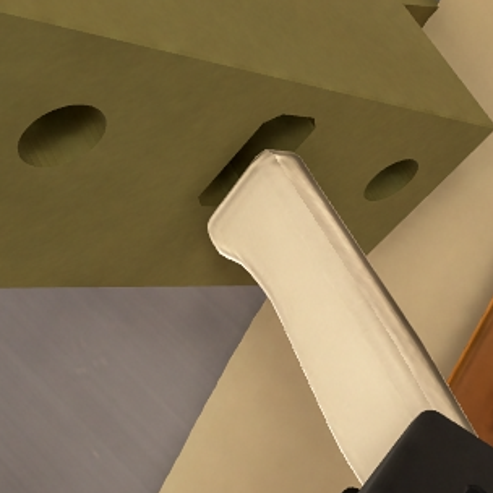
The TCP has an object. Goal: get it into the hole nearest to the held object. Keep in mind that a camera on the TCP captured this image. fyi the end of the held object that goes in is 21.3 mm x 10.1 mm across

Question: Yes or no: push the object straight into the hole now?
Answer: No. Tilt the object's back end 6 degrees away from the viewer, pivoting on its leading end. Roll it 3 degrees clockwise, as seen from its back end. Move the object 3.4 mm to the right and 1.8 mm toward the viewer. Then slide it straight in.

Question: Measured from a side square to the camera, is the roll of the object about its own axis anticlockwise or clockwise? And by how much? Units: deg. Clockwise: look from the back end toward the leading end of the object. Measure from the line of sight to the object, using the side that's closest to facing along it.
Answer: anticlockwise, 35 degrees

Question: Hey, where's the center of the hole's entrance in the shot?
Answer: [257, 162]

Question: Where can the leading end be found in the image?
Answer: [248, 185]

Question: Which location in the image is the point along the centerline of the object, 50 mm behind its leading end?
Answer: [386, 420]

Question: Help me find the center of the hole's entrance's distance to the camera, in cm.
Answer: 18.4 cm

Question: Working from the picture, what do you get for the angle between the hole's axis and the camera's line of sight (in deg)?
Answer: 60 degrees

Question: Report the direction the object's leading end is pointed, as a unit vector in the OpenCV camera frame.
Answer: [-0.47, -0.71, 0.52]

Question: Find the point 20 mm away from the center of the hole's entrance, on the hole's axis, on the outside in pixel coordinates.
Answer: [312, 251]

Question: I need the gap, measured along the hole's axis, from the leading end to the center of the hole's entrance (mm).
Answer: 2.0 mm

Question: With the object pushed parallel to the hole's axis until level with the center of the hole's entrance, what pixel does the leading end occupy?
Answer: [243, 176]

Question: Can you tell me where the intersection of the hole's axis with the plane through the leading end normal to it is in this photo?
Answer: [262, 171]
